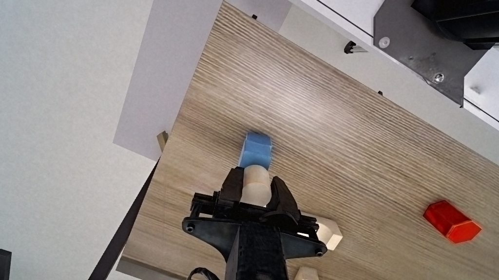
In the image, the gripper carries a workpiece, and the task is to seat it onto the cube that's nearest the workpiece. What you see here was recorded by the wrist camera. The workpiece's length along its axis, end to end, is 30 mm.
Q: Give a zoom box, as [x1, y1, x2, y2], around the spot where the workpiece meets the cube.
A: [210, 110, 310, 210]
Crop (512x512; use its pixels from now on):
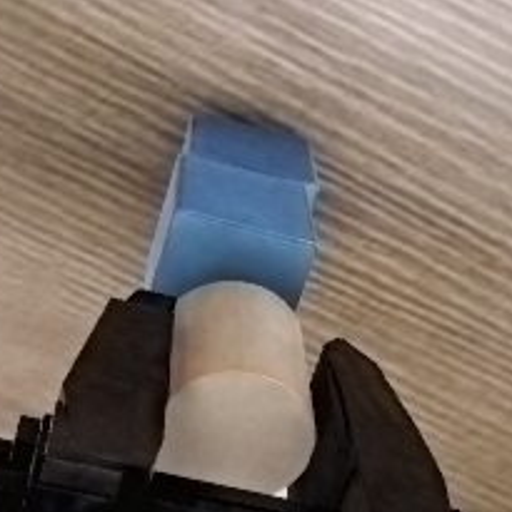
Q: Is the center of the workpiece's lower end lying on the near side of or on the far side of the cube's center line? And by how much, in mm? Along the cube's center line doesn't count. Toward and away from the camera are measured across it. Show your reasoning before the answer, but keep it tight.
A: Leading end at (229, 341), cube at (227, 289)
Gap along the axis ≈ 1.8 mm
Pushed straight on, it lands at (229, 336)
Its miss has a component of 47.2 px to the far side
Scale that way ≈ 4.33 px/mm
Offset = 47.2 / 4.33 = 10.9 mm
So: 10.9 mm to the far side
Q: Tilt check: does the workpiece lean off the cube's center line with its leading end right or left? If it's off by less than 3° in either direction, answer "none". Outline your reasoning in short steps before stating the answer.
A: Leading end at (229, 341)
20 mm back along its center line: (232, 405)
If it were straight, that would be at (231, 401)
The difference has a component of 0.8 px right
At about 5.5 px/mm, that's 0.8 / 5.5 = 0.1 mm
Its tail end leans asin(0.1 / 20) = 0° that way
So: none
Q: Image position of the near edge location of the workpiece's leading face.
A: (228, 279)
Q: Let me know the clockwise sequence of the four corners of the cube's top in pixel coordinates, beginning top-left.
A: (174, 207), (321, 245), (277, 365), (136, 331)
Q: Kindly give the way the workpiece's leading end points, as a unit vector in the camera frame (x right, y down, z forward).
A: [0.00, -0.42, 0.91]
